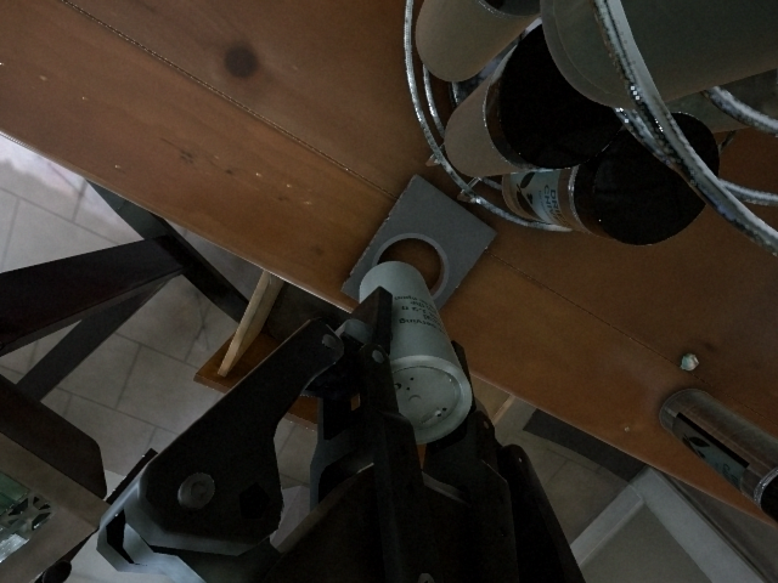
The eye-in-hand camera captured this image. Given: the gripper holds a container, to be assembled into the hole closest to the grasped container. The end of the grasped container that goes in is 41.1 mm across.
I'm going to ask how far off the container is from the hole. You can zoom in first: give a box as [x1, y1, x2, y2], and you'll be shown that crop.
[260, 240, 540, 520]
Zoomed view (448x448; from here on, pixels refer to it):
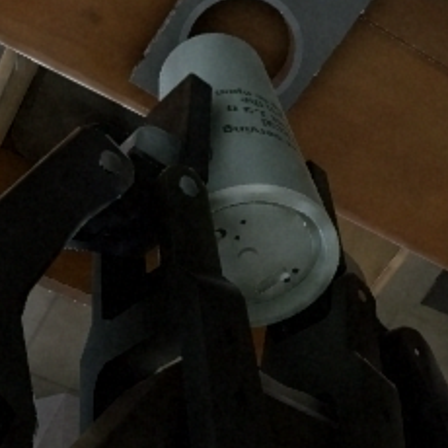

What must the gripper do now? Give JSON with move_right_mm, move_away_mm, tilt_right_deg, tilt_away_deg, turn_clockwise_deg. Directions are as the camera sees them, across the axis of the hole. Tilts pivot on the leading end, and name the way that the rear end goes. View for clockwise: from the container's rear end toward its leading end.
{"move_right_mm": 14.2, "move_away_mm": -4.3, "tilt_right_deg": 0, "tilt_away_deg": -9, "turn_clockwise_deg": 0}
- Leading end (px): x=212, y=81
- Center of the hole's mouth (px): x=240, y=51
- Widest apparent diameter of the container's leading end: 106 px
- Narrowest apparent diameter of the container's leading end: 94 px
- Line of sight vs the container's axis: 27 degrees
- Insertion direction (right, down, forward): [-0.04, -0.30, 0.95]
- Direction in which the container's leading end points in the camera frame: [-0.08, -0.44, 0.89]

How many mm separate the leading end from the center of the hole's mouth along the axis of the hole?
Unclear at this size: roughly 1 to 24 mm. A closer look would help.
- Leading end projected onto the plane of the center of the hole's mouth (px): x=210, y=70
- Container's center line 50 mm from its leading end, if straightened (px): x=221, y=131
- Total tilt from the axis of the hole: 9 degrees
